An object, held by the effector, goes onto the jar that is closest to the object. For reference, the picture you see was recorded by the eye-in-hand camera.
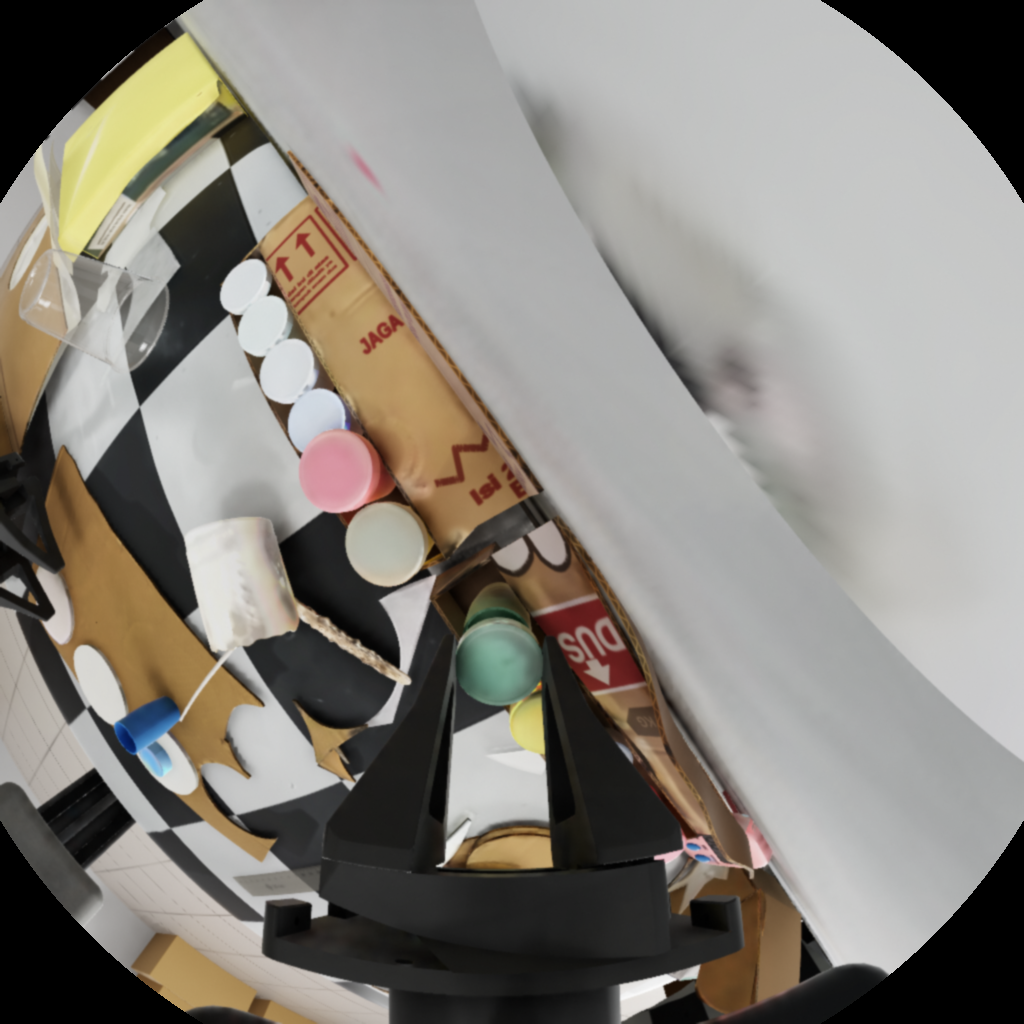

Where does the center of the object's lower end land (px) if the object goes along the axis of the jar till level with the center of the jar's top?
(499, 653)
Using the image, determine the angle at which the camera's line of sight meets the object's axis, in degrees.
19.0
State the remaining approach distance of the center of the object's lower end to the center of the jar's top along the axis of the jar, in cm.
0.46 cm
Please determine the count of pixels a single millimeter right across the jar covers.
2.7
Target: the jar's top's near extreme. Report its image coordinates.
(499, 606)
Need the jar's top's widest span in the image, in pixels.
69
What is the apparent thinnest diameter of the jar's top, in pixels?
63
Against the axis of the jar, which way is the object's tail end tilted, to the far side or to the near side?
near side
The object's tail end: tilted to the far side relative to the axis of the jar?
no
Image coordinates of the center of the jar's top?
(496, 639)
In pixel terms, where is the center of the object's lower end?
(498, 658)
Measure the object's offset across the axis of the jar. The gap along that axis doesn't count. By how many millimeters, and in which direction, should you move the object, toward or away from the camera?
5.4 mm toward the camera
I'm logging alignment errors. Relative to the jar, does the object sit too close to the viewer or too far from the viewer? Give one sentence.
It sits too far from the viewer.
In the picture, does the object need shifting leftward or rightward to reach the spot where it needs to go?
It needs shifting leftward.
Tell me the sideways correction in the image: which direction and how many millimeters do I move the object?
Left, 1.1 mm
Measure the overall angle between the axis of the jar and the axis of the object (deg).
5.2
